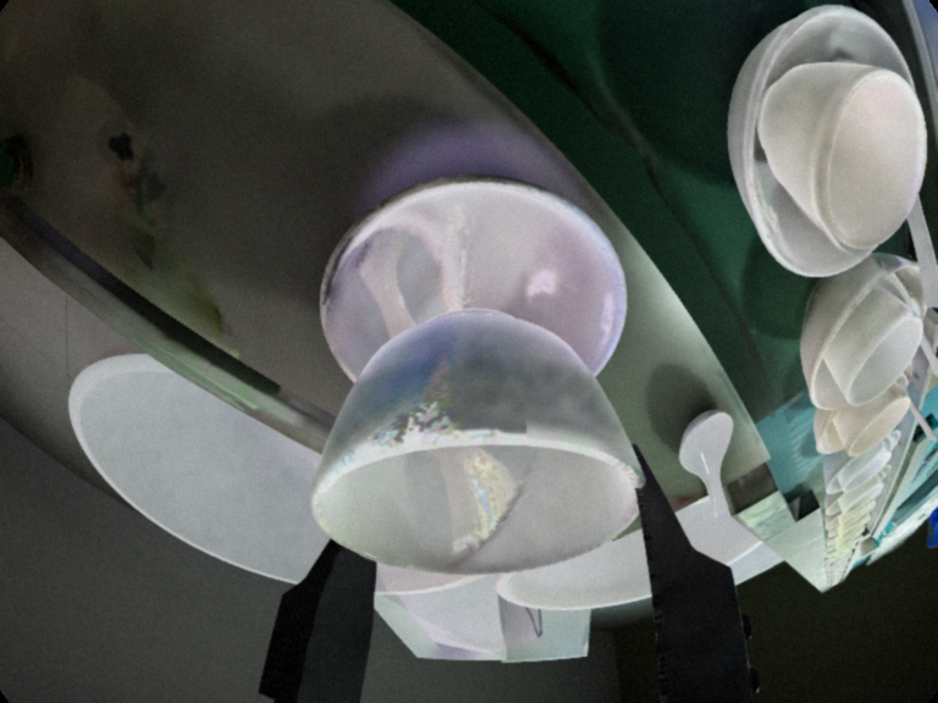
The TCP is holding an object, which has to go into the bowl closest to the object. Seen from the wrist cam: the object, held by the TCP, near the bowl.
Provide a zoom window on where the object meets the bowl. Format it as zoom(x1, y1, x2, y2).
zoom(130, 140, 670, 680)
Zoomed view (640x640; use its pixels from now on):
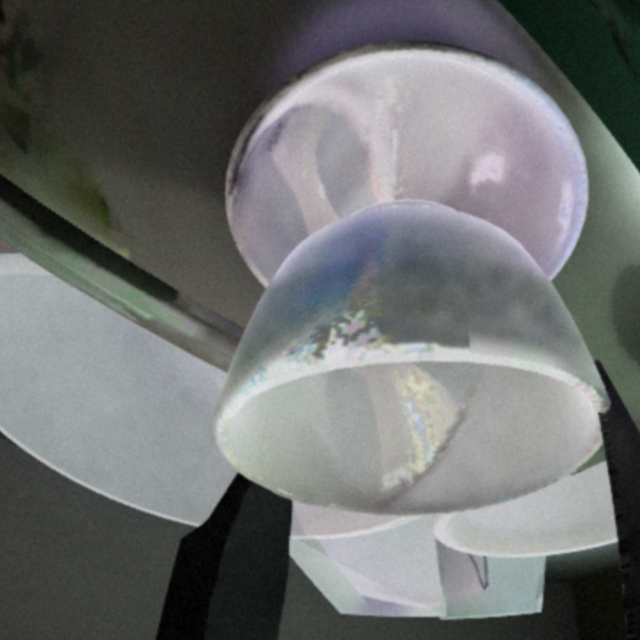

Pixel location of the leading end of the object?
[406, 268]

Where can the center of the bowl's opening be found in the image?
[408, 226]

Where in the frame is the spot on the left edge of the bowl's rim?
[239, 234]

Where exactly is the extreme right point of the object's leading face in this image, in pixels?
[491, 264]

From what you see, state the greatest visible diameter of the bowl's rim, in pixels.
346

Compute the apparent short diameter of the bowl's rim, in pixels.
282

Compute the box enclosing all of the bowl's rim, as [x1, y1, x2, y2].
[233, 55, 579, 337]

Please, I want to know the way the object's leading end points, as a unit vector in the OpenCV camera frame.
[-0.02, -0.67, 0.74]

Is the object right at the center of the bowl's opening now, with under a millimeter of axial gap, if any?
no

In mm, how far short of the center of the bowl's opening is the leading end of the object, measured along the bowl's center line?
4.3 mm

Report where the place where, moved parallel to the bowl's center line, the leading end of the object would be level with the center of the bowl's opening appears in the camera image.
[405, 256]

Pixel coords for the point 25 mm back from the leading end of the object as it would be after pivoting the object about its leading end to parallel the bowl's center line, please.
[408, 351]

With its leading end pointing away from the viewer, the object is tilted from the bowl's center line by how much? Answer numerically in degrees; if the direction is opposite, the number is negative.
-1

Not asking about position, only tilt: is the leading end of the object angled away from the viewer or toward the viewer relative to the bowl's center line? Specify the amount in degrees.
1° toward

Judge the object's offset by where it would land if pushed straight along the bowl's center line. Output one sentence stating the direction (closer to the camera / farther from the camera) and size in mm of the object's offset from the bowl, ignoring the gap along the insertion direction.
The object is 9.3 mm farther from the camera.

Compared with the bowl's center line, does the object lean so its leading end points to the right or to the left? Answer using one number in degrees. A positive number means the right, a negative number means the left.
0
